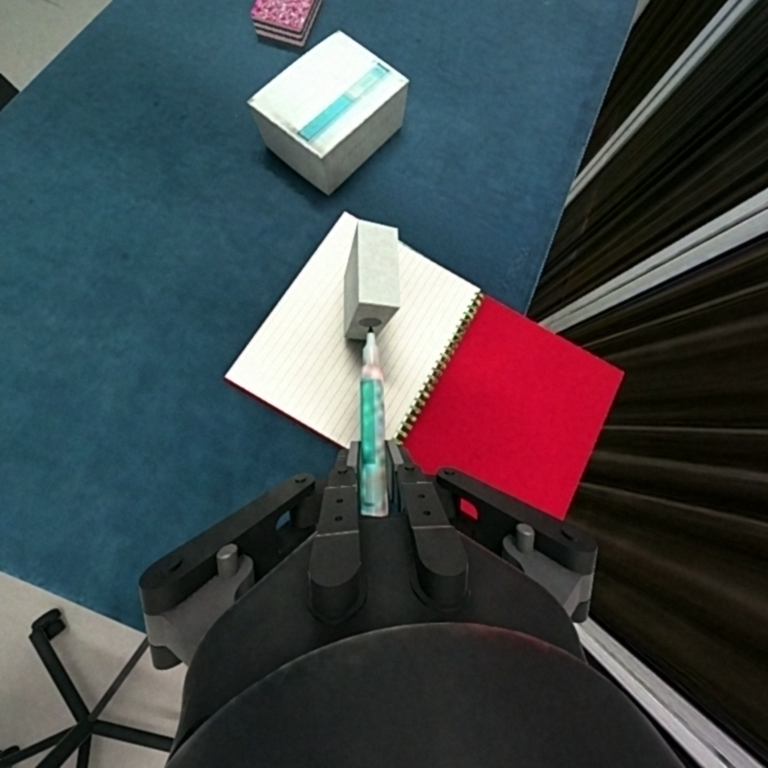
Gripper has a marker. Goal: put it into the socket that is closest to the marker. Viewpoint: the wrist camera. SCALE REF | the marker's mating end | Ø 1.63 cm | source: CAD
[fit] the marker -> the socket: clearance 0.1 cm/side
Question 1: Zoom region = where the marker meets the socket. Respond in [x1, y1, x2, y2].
[310, 290, 430, 410]
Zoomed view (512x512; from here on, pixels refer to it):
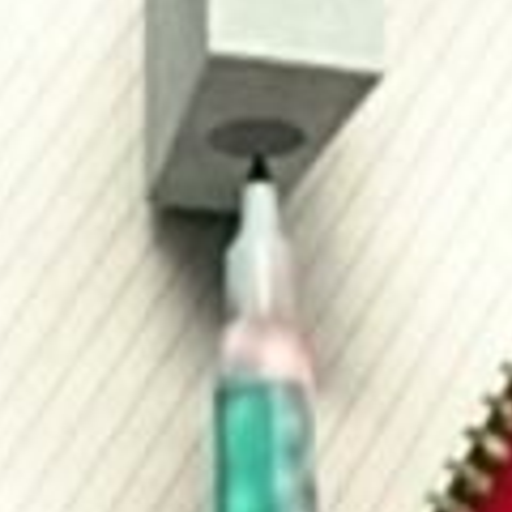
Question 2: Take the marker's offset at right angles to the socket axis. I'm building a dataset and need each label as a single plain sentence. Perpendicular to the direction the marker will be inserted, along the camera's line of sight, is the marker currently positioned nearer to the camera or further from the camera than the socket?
It is positioned nearer to the camera.
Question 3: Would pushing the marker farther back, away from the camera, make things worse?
No
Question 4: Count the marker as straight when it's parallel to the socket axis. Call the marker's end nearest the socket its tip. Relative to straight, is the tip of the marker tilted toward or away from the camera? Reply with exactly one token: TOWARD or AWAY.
AWAY
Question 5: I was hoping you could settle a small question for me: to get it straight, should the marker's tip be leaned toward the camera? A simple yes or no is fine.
Yes
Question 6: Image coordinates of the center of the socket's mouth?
(257, 139)
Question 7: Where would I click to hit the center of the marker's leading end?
(259, 157)
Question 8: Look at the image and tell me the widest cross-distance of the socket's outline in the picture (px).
99
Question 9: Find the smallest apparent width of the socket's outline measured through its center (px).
41
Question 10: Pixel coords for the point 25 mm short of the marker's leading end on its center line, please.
(262, 292)
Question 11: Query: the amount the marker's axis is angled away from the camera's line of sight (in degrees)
64
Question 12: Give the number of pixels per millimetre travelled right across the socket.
5.4
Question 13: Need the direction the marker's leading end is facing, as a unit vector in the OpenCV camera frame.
[-0.03, -0.98, 0.21]
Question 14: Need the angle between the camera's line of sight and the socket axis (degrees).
66
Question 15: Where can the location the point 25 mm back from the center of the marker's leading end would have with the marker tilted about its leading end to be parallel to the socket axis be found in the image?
(261, 295)
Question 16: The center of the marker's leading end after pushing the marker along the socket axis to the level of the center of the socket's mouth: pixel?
(258, 120)
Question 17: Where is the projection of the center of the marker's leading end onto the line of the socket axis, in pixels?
(257, 174)
